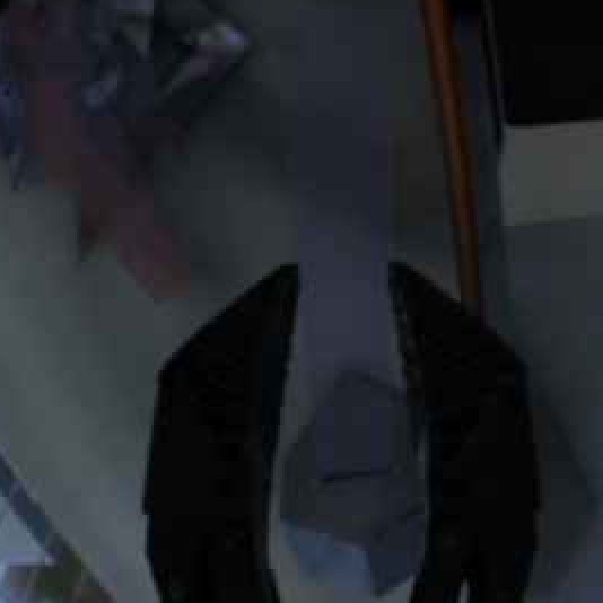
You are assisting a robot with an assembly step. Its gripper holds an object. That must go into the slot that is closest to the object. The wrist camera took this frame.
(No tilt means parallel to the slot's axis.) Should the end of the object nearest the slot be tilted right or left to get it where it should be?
right

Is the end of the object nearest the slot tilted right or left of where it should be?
left

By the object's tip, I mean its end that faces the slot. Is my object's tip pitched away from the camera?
Yes.

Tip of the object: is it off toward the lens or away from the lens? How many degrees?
Away from the lens, 5°

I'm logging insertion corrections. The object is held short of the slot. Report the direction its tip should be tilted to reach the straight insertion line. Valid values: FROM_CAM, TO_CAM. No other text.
TO_CAM
